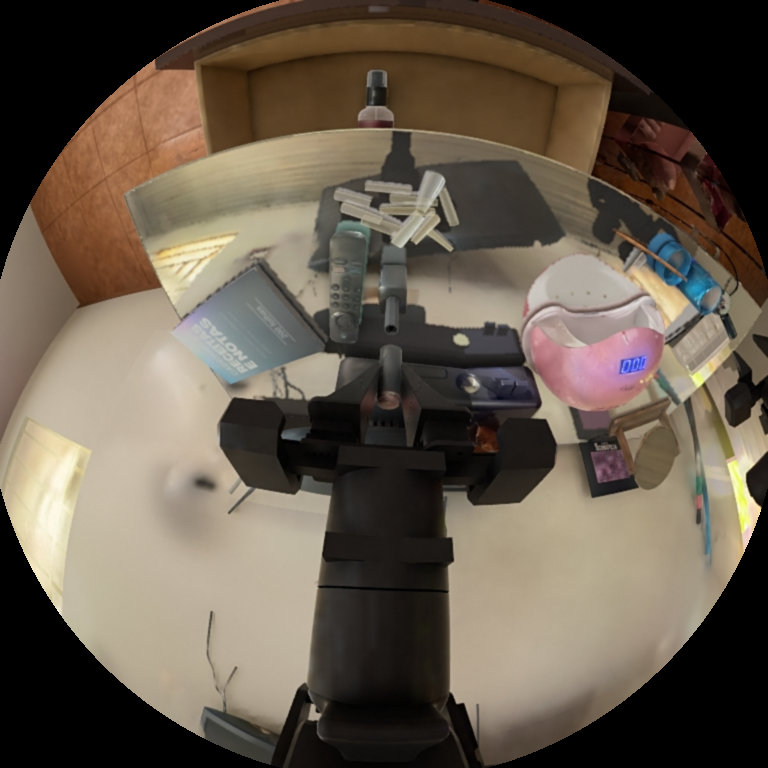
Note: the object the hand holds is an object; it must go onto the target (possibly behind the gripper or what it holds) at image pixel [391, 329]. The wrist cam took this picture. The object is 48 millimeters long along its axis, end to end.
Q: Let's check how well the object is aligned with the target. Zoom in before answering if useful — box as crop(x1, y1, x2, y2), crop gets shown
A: crop(330, 300, 450, 420)
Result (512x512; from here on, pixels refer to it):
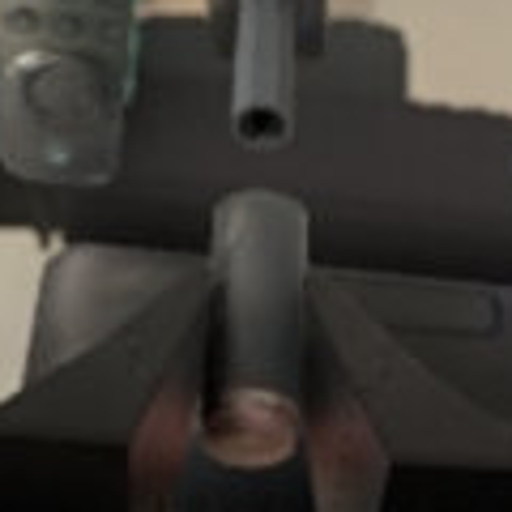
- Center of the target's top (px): (262, 126)
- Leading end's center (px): (260, 217)
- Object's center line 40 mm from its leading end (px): (249, 410)
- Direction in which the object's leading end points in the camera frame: [0.06, -0.87, 0.49]
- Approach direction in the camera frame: [0.05, -0.81, 0.59]
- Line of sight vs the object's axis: 53.9°
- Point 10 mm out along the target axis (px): (260, 161)
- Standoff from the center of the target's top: 23.1 mm
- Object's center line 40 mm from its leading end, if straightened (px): (252, 396)
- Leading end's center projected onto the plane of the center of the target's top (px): (264, 132)

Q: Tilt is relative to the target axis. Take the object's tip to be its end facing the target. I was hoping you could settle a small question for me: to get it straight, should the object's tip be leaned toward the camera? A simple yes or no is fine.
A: No

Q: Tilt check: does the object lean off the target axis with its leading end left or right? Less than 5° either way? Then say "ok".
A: ok

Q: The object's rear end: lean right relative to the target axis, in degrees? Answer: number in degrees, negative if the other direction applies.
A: -0.6
